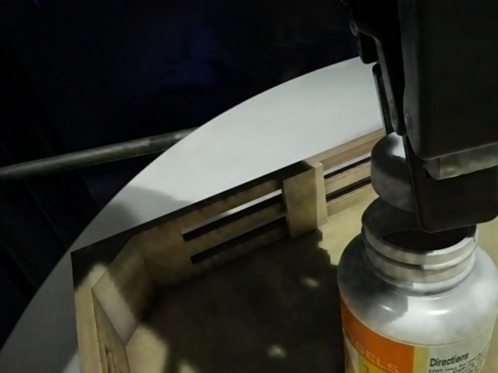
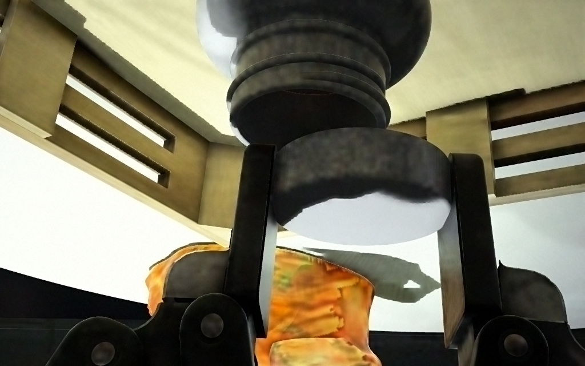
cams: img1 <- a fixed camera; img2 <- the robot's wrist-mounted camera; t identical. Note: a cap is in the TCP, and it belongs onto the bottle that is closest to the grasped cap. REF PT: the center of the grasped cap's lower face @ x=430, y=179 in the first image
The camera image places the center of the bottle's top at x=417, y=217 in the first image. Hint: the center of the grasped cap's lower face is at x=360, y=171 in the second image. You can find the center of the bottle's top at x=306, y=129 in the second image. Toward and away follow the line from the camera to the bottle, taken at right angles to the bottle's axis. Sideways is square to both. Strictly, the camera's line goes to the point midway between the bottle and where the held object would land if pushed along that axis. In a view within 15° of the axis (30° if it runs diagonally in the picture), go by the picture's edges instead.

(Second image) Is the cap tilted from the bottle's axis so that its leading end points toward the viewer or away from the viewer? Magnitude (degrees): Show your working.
If it were straight, the cap would be seen about 64° from end-on
It's seen about 64° from end-on
Its back end leans 64 - 64 = 0°
=> 0°
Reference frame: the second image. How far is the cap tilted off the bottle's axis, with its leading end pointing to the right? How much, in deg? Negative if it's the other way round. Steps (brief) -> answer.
Leading end at x=360, y=171
10 mm back along its center line: x=359, y=211
If it were straight, that would be at x=359, y=211
The difference has a component of 0.2 px to the left
At about 4.5 px/mm, that's 0.2 / 4.5 = 0.0 mm
Its back end leans asin(0.0 / 10) = 0° that way
=> 0
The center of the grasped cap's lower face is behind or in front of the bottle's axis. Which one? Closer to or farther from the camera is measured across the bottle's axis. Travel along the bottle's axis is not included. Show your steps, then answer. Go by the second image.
The second image: leading end at x=360, y=171, bottle at x=306, y=129
The first image: leading end at x=430, y=179, bottle at x=417, y=217
Let g be the gap along the axis, d the offset away from the second image's camera, and s the offset to the right in the second image
s ≈ 12.4 mm
In the second image it looks 9.1 mm out along the axis: 0.86 g + 0.5 d - 0.03 s = 9.1
In the first image it looks 3.4 mm across the axis (right is positive): 0.96 d - 0.3 s = 3.4
Solving: g = 6.7 mm, d = 7.4 mm
=> behind
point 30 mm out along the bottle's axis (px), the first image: x=422, y=140
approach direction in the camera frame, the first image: [0.18, 0.82, 0.55]
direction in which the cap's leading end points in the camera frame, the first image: [0.18, 0.81, 0.55]
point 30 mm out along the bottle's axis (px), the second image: x=300, y=256
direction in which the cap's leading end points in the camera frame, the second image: [0.06, -0.90, 0.42]
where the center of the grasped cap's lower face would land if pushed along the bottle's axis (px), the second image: x=360, y=146
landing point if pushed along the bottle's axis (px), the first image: x=429, y=194
